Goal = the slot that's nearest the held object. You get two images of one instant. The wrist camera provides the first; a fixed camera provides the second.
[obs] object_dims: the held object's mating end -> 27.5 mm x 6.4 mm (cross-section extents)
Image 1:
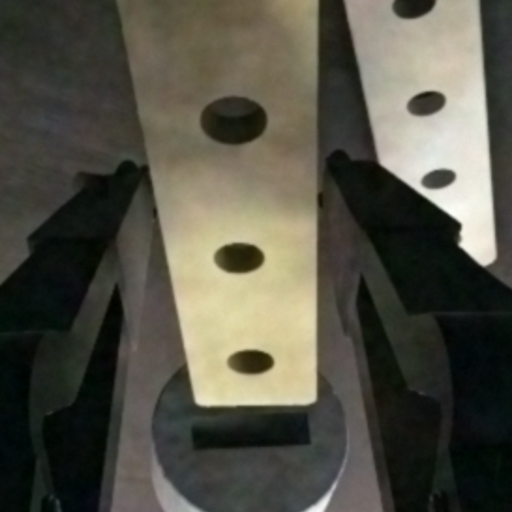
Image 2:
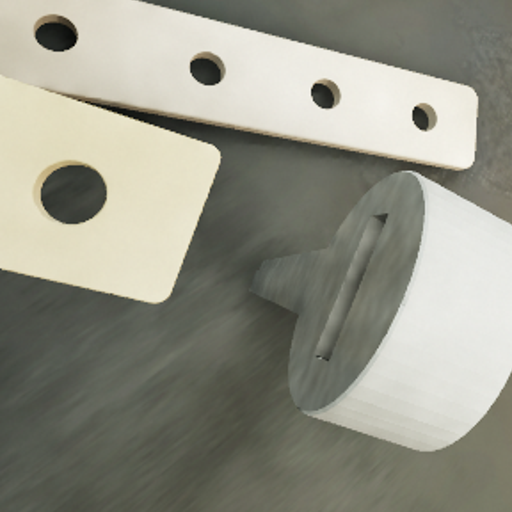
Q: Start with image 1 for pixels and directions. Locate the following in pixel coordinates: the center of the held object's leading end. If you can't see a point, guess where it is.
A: x=256, y=394
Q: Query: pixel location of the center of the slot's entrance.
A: x=250, y=430
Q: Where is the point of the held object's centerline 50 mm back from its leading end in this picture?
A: x=246, y=263
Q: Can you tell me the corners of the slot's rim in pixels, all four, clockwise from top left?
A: x=190, y=416, x=307, y=412, x=311, y=444, x=192, y=449
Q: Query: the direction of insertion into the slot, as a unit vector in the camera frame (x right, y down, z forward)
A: [-0.04, 0.46, 0.89]
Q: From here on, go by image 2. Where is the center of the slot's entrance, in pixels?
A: x=351, y=283
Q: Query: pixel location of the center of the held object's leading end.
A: x=197, y=225
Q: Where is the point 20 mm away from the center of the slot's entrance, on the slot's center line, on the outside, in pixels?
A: x=256, y=242
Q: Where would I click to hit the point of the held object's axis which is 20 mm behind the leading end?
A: x=67, y=188
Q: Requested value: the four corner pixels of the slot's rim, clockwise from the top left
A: x=370, y=215, x=388, y=213, x=328, y=361, x=313, y=355
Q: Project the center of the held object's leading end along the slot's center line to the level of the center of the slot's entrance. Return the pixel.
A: x=355, y=293
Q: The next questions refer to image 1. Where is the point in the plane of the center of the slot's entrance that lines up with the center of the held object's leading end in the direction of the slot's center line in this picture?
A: x=245, y=445
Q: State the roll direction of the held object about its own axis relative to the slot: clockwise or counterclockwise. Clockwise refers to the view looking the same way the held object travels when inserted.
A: clockwise
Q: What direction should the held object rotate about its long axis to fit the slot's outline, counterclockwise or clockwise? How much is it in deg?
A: counterclockwise, 4 degrees
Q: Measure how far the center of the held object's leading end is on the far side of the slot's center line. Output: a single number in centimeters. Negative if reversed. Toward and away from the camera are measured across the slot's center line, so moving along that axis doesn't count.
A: -0.4
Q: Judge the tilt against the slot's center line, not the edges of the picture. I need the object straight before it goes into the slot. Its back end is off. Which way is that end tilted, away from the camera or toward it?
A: Away from the camera.
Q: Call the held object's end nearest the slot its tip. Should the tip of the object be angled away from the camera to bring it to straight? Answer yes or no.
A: yes
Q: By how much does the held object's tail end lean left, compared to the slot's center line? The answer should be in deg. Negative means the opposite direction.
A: 8
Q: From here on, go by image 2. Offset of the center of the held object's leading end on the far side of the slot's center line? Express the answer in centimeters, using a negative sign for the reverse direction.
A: -0.4
